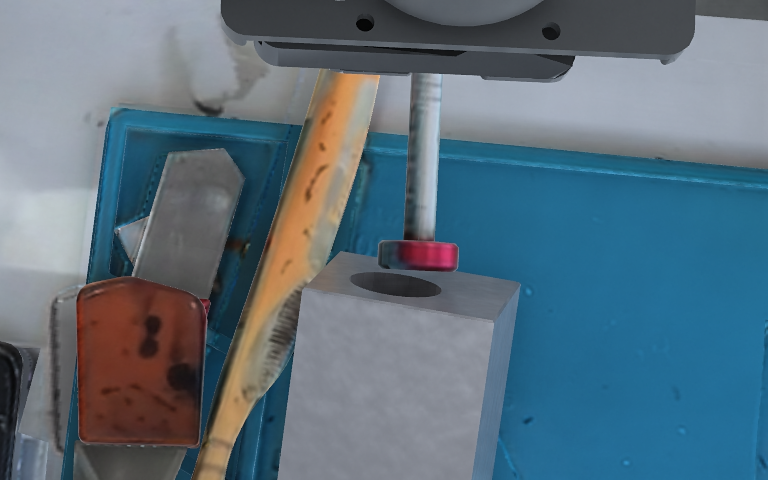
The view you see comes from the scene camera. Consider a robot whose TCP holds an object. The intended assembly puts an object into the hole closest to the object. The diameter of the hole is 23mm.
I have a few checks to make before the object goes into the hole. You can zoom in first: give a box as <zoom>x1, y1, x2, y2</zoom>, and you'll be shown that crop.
<zoom>290, 0, 640, 350</zoom>
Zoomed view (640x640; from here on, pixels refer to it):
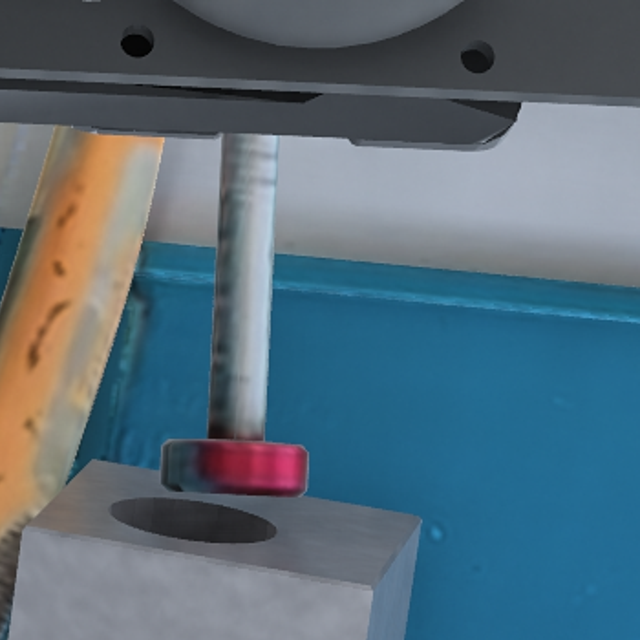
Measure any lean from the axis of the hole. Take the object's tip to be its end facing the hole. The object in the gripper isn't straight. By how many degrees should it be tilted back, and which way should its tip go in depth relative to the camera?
12.9°, tip away from the camera
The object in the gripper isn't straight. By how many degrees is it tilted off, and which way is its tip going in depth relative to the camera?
12.9°, tip toward the camera
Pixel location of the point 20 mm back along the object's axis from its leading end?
x=240, y=346
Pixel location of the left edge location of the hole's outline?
x=107, y=508
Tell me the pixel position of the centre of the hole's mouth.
x=193, y=520
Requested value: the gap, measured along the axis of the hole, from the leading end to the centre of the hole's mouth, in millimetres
3.9
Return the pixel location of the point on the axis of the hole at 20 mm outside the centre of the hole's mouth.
x=212, y=376
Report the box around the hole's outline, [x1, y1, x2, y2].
[108, 497, 278, 543]
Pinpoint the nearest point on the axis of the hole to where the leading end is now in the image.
x=196, y=492
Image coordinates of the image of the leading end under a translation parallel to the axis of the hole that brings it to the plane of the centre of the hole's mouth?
x=229, y=521
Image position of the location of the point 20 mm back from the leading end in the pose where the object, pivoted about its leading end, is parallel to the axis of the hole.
x=252, y=350
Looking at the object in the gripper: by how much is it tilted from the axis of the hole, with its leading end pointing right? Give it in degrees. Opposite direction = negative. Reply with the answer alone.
5.1
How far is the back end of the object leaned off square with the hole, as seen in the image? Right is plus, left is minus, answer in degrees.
-5.1°
